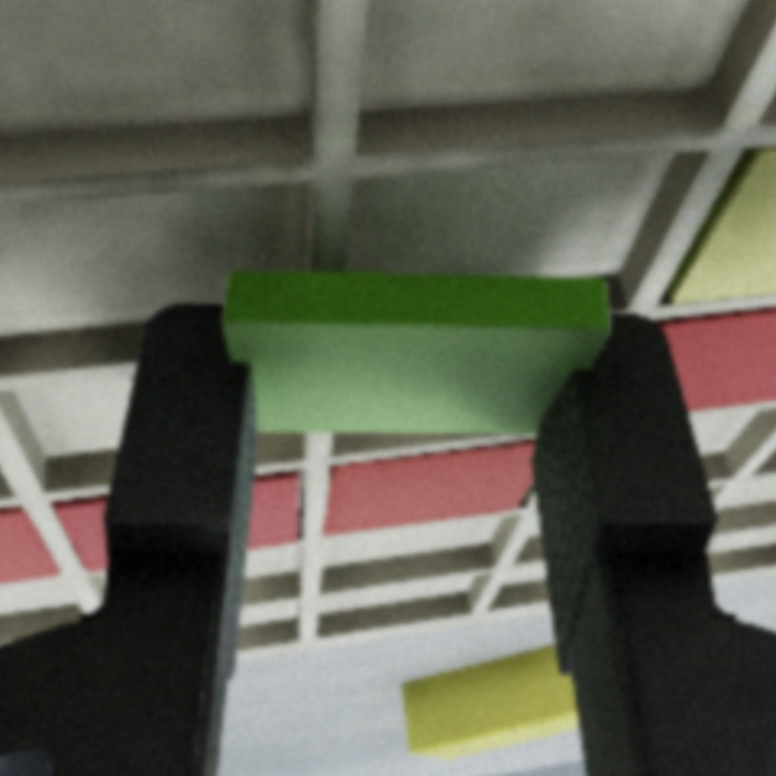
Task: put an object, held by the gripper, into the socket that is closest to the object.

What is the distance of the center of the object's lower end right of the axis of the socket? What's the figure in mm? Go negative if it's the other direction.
-8.9
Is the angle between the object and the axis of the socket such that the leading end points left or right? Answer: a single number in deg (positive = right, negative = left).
+9
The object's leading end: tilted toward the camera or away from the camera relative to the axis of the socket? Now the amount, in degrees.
toward, 3 degrees
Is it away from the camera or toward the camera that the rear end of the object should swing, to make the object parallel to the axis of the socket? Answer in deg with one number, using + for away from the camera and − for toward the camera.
-3
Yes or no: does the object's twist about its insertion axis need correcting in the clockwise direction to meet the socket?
Yes
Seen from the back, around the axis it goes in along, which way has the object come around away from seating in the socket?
Counterclockwise
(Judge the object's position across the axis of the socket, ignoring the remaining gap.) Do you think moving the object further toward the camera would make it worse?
Yes
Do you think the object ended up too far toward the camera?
Yes
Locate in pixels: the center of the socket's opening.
(510, 253)
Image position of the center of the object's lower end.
(410, 339)
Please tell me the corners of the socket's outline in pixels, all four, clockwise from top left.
(352, 177), (712, 149), (628, 309), (338, 340)
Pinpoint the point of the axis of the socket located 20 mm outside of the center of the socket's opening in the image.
(564, 507)
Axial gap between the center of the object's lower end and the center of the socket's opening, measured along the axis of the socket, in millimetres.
6.1 mm
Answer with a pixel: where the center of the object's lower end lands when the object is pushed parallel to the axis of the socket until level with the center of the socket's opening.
(399, 267)
